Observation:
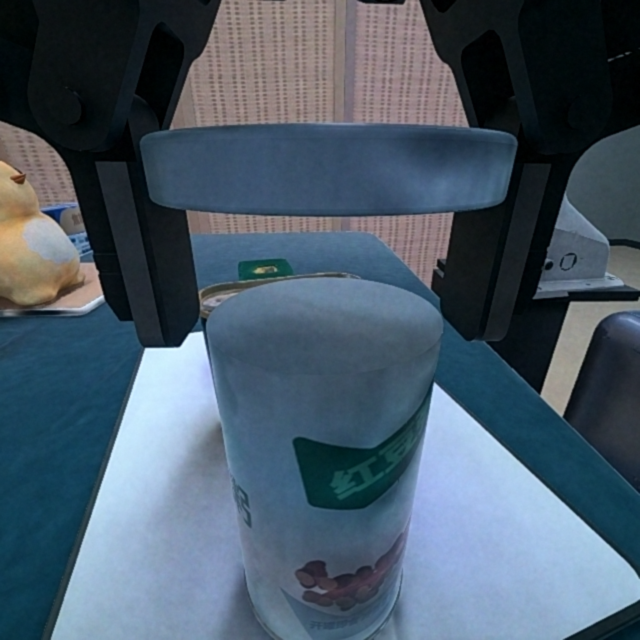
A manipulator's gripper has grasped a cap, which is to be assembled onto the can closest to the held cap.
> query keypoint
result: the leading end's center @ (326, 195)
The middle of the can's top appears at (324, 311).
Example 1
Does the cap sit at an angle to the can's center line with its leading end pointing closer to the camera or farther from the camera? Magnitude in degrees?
0°
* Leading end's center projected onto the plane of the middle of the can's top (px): (326, 333)
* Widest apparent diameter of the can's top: 237 px
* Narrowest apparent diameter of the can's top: 97 px
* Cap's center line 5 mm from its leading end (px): (326, 168)
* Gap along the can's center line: 32.2 mm
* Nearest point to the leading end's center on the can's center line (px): (323, 190)

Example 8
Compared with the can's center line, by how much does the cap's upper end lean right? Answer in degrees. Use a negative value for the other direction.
1
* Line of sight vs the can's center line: 67°
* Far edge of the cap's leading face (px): (325, 186)
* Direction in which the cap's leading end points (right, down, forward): [0.00, 0.91, 0.42]
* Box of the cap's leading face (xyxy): [151, 186, 503, 218]

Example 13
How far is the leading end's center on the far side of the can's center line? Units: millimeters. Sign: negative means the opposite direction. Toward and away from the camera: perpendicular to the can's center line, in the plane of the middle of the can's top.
-14.2

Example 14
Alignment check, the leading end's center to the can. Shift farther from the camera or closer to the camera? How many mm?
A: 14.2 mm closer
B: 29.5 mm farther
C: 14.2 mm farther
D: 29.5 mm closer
C
